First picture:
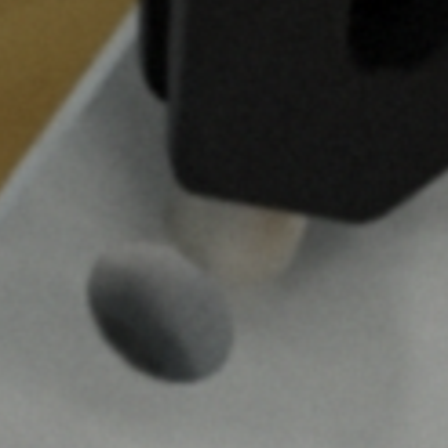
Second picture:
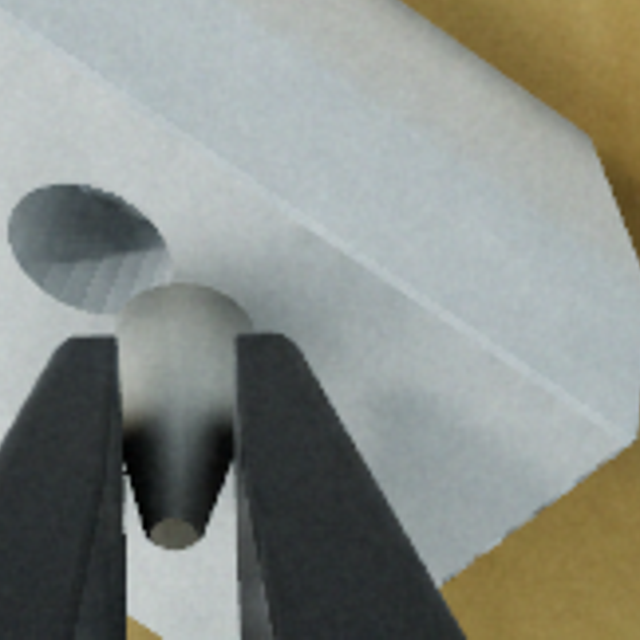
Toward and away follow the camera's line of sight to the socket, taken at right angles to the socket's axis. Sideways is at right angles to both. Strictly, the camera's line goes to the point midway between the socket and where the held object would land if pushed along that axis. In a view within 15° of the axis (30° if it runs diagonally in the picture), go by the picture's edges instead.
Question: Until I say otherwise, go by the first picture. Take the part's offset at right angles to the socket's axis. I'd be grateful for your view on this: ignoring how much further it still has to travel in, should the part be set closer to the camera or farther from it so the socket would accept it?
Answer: closer
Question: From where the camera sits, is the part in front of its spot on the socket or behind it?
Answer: behind
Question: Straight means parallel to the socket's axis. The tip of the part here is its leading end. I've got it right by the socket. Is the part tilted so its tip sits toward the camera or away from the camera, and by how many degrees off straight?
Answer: Tip toward the camera, 8.8°
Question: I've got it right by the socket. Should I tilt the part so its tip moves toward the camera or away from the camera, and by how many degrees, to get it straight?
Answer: Tip away from the camera, 8.8°
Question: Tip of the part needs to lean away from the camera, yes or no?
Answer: Yes
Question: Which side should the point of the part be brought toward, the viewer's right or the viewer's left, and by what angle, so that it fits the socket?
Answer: The viewer's left, 12.1°
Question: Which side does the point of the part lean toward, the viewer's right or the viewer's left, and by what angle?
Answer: The viewer's right, 12.1°
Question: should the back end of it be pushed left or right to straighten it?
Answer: right
